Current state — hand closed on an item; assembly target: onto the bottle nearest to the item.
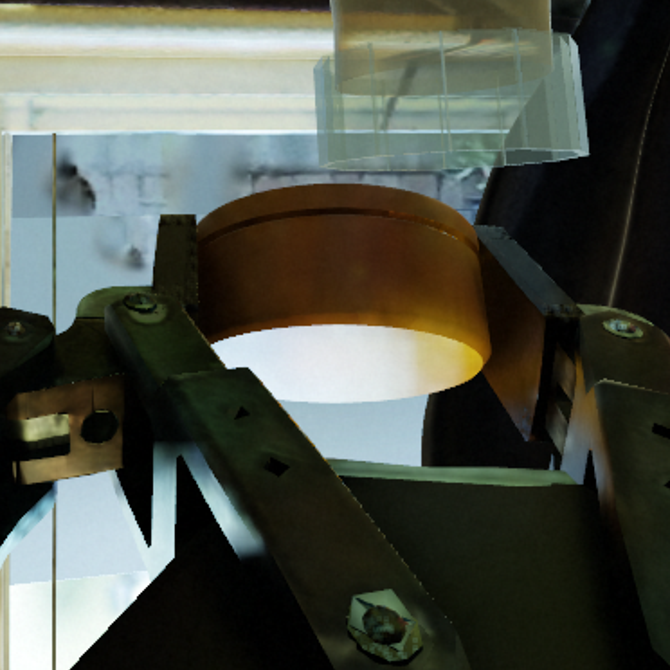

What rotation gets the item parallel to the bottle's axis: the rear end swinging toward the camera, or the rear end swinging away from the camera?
Away
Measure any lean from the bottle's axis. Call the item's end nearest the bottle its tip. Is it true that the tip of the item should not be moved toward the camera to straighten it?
No
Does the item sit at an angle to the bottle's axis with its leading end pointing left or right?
Left
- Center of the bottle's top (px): (447, 161)
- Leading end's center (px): (326, 245)
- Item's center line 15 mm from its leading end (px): (331, 321)
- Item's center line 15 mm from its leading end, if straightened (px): (331, 325)
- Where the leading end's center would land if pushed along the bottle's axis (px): (321, 166)
